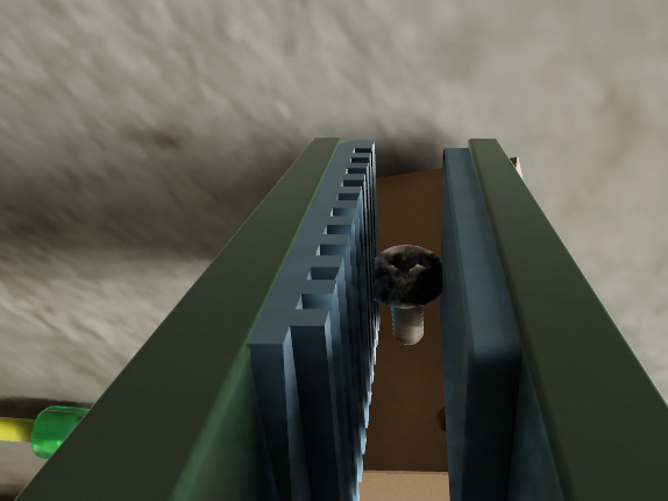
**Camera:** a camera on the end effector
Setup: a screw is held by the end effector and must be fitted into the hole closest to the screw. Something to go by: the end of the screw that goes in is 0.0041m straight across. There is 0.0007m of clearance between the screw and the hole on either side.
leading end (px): (408, 334)
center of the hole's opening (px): (452, 417)
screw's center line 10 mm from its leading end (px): (405, 282)
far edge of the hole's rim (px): (446, 404)
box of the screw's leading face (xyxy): [393, 323, 423, 346]
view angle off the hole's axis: 36°
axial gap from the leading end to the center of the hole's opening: 24.0 mm
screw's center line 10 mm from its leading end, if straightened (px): (384, 284)
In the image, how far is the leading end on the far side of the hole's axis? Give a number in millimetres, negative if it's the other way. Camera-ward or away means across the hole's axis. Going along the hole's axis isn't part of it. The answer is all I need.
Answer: -1.5
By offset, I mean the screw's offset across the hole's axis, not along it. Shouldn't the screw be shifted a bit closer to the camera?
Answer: No
